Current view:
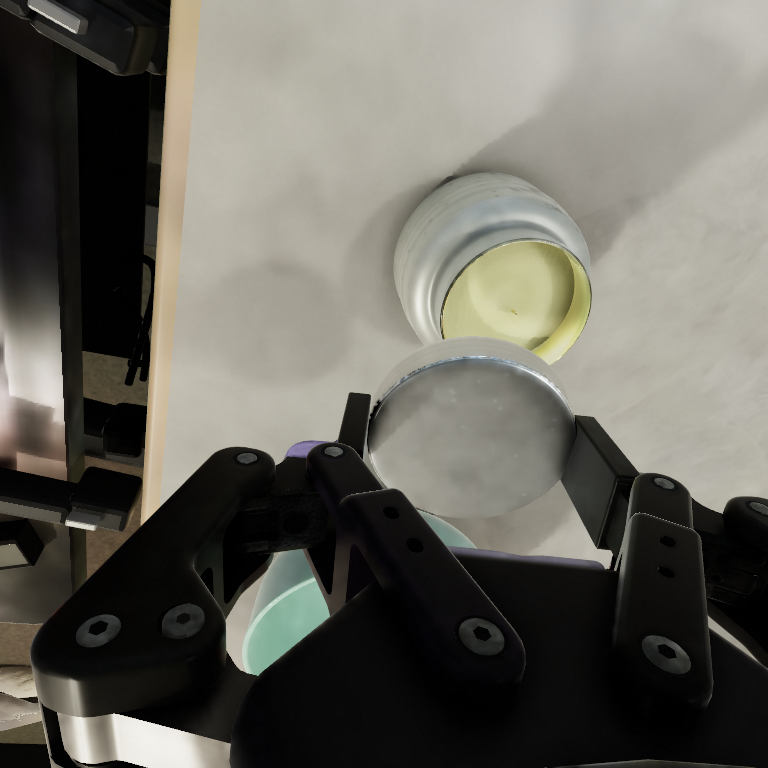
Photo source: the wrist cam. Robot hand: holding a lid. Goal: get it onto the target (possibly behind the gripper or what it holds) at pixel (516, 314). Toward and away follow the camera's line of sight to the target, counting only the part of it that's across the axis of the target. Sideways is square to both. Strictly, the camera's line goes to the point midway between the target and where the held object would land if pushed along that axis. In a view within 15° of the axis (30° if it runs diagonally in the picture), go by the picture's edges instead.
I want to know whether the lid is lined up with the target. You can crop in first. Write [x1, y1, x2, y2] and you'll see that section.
[240, 150, 690, 600]
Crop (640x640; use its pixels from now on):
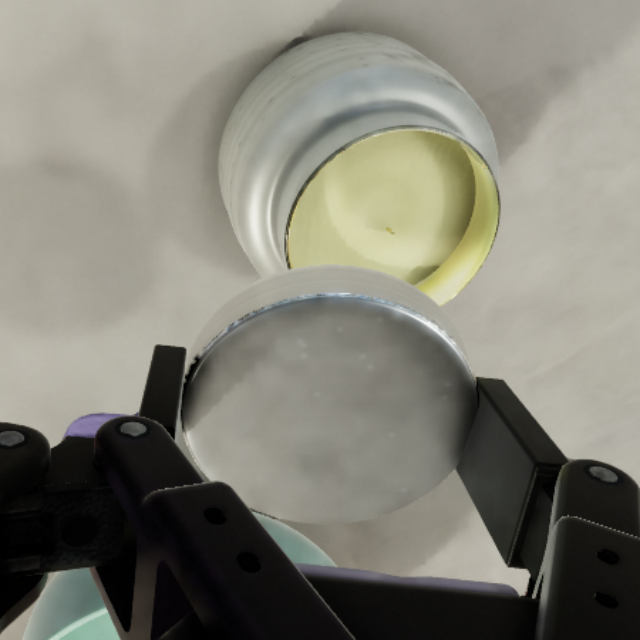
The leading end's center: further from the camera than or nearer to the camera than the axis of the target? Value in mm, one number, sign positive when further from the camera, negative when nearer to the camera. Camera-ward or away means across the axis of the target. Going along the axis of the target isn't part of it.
0.5
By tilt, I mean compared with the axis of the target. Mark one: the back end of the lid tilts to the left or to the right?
left
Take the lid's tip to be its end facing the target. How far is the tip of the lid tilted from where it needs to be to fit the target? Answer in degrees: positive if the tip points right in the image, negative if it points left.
+9°
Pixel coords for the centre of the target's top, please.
(393, 234)
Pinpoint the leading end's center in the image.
(323, 387)
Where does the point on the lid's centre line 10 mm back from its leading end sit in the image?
(326, 415)
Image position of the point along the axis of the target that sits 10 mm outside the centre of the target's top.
(405, 251)
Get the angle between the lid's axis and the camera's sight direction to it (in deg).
37
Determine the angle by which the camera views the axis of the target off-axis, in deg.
32
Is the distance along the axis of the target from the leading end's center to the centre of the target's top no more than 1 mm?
No
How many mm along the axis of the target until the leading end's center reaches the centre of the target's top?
43.1 mm
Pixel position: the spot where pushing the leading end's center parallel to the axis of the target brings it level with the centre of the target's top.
(287, 294)
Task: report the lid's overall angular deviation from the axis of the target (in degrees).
10
